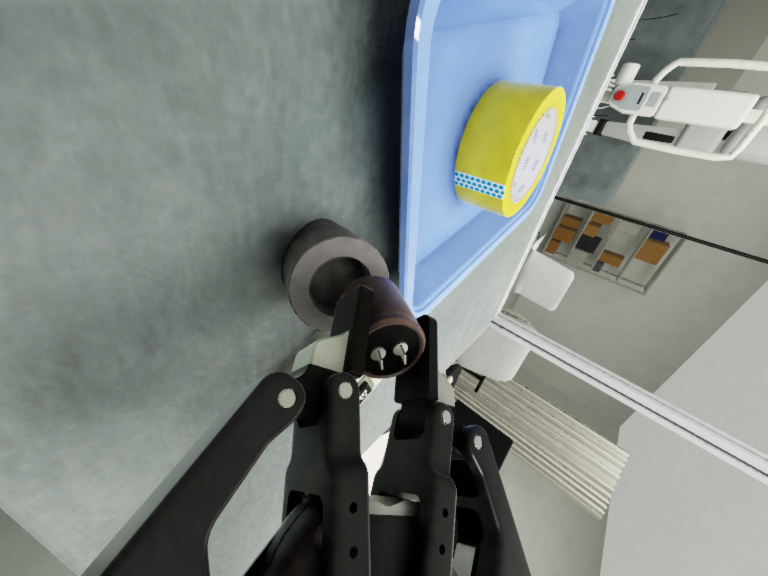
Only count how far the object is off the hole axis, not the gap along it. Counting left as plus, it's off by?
-12.2 mm
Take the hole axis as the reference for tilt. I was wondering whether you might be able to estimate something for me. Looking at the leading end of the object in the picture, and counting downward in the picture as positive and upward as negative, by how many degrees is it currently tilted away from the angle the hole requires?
-8°
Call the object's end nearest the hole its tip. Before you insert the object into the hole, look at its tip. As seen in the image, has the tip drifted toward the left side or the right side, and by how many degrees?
The right side, 7 degrees
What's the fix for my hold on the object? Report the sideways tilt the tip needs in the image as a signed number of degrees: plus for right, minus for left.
-7°
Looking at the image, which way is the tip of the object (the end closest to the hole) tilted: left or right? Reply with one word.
right
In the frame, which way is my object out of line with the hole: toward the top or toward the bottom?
bottom
